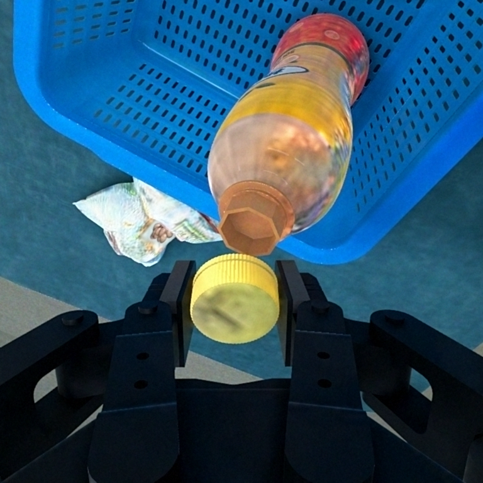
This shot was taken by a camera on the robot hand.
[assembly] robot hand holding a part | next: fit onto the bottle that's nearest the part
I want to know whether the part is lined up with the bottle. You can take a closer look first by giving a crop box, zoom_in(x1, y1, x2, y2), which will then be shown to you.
zoom_in(140, 170, 330, 360)
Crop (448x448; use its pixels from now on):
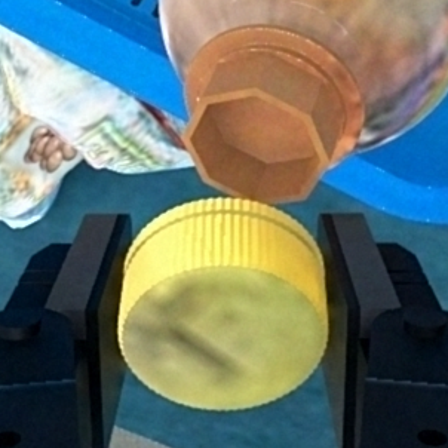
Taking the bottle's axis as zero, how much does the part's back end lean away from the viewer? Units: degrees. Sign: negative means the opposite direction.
-10
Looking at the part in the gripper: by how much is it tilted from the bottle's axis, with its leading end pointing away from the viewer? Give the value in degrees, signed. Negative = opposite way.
10
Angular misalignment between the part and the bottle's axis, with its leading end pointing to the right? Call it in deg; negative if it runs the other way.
-14
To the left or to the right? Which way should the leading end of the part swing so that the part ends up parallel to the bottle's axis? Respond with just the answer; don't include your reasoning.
right
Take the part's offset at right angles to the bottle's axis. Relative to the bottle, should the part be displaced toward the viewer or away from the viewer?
Toward the viewer
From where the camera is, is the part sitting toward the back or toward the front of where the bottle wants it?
back
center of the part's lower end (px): (224, 277)
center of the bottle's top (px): (253, 150)
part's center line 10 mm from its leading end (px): (224, 323)
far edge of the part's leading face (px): (200, 346)
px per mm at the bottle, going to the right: 6.1
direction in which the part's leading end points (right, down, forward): [-0.01, -0.58, 0.82]
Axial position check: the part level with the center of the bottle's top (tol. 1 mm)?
no
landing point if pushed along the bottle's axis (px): (260, 183)
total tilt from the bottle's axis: 17 degrees
